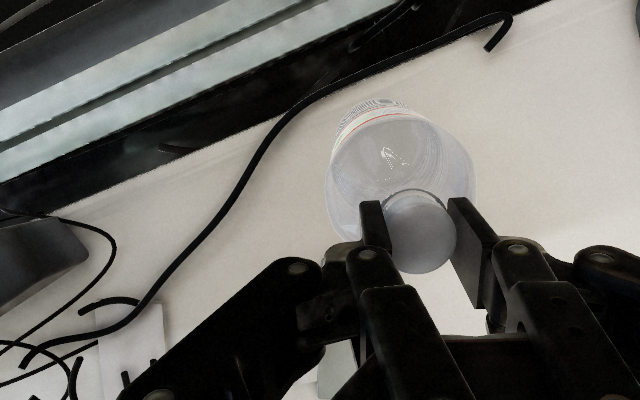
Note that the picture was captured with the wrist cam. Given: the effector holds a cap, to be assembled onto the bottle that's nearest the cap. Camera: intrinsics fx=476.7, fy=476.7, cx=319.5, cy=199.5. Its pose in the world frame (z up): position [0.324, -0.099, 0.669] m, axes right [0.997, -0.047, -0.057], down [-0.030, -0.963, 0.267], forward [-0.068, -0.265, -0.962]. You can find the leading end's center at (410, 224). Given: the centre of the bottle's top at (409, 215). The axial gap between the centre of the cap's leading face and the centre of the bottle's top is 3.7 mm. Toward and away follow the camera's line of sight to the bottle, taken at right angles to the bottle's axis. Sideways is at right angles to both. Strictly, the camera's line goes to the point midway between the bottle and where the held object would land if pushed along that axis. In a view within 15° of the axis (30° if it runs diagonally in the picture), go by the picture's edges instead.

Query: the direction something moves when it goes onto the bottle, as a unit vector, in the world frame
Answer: [0.00, 0.00, -1.00]
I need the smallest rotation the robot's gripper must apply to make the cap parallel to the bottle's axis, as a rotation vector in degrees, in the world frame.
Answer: [-1, -2, 0]
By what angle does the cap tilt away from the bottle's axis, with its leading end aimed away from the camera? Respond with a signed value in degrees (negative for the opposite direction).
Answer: -1
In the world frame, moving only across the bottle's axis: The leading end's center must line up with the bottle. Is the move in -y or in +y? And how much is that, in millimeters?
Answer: +y, 2.0 mm
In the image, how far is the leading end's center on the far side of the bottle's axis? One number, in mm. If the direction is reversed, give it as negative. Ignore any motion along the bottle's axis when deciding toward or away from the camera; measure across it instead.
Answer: +1.9
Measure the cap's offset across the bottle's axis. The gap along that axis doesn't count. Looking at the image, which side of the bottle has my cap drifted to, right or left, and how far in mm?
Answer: Left, 0.8 mm
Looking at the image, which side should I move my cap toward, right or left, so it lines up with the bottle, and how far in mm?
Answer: Right, 0.8 mm
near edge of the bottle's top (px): (397, 187)
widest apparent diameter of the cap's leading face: 77 px
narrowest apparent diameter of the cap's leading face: 71 px
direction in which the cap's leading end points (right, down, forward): [0.01, -0.28, 0.96]
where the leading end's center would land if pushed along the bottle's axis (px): (409, 221)
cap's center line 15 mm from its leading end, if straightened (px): (416, 238)
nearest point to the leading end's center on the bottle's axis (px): (410, 219)
